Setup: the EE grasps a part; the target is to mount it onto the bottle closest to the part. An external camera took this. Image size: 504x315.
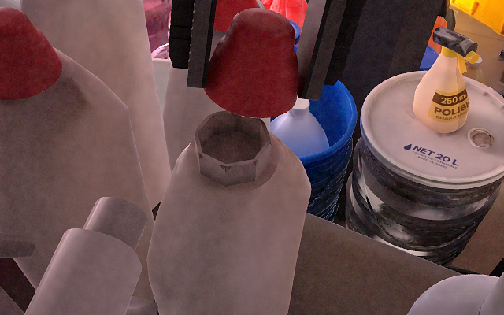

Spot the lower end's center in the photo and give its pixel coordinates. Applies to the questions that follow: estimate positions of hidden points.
[249, 89]
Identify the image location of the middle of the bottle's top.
[232, 136]
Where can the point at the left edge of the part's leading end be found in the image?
[201, 82]
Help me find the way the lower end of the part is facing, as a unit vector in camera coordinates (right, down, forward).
[-0.18, 0.73, 0.66]
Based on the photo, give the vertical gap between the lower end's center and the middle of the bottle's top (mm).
10 mm
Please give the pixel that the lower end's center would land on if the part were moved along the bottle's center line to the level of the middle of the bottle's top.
[249, 109]
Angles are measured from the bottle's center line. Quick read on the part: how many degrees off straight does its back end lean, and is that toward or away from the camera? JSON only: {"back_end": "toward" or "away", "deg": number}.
{"back_end": "away", "deg": 8}
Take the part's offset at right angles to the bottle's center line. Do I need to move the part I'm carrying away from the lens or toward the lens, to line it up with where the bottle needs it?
I need to move it toward the lens.
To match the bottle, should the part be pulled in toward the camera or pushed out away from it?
Pulled in
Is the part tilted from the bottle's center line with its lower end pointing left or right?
Left
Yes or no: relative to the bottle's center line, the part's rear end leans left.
No
